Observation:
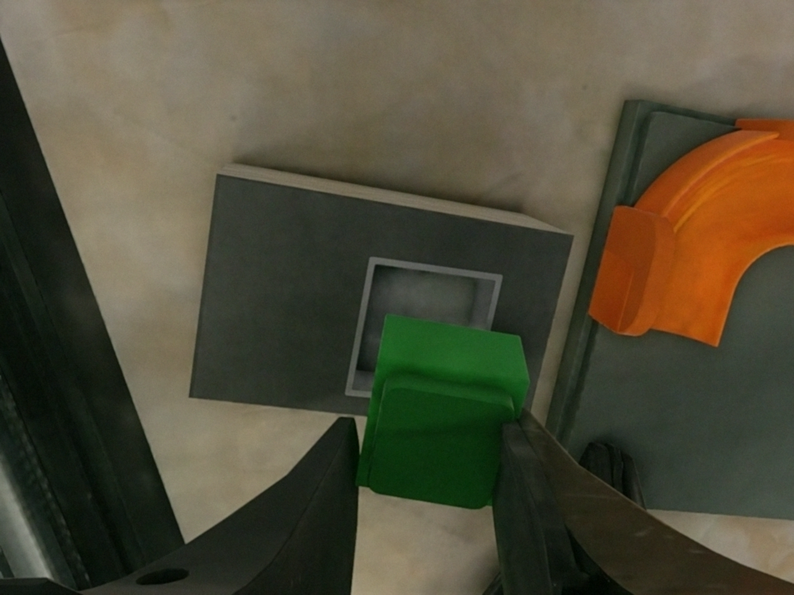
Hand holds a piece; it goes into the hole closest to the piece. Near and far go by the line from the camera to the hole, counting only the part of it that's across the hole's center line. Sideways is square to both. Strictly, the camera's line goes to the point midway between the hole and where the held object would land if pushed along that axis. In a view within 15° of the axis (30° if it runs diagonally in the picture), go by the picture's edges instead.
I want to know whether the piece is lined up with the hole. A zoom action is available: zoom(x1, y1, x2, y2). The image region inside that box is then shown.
zoom(290, 160, 590, 460)
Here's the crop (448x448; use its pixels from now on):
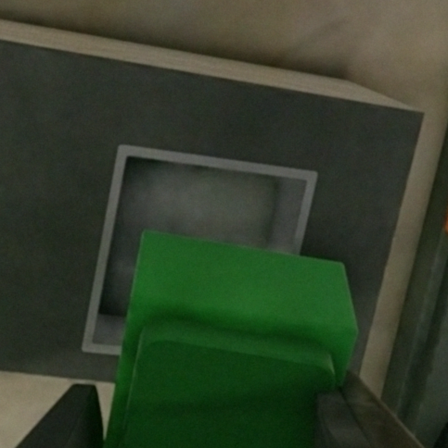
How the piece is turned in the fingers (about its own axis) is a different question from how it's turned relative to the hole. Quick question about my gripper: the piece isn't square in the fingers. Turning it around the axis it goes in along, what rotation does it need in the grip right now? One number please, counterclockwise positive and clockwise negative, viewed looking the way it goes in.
13°
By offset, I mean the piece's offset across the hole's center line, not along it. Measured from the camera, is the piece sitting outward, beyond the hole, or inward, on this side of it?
Outward
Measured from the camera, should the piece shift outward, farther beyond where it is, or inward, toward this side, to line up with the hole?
Inward
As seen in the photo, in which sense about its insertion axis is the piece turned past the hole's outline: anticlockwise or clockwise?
anticlockwise
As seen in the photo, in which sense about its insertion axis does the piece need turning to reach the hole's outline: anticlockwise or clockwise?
clockwise
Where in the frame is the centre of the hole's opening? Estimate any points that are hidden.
(199, 262)
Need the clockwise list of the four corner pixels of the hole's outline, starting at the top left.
(126, 152), (307, 180), (266, 363), (91, 343)
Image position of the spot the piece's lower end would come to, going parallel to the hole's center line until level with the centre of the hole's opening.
(200, 296)
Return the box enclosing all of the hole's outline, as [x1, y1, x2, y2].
[91, 152, 307, 363]
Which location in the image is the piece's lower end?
(222, 335)
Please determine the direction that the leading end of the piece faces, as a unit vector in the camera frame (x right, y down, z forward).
[0.04, -0.42, 0.91]
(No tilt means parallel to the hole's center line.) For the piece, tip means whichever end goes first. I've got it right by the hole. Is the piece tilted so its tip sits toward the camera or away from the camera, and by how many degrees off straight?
Tip toward the camera, 3°
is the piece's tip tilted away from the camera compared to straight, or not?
no
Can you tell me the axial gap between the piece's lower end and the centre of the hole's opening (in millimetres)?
17.1
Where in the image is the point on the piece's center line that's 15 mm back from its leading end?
(223, 393)
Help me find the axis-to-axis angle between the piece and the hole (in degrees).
15
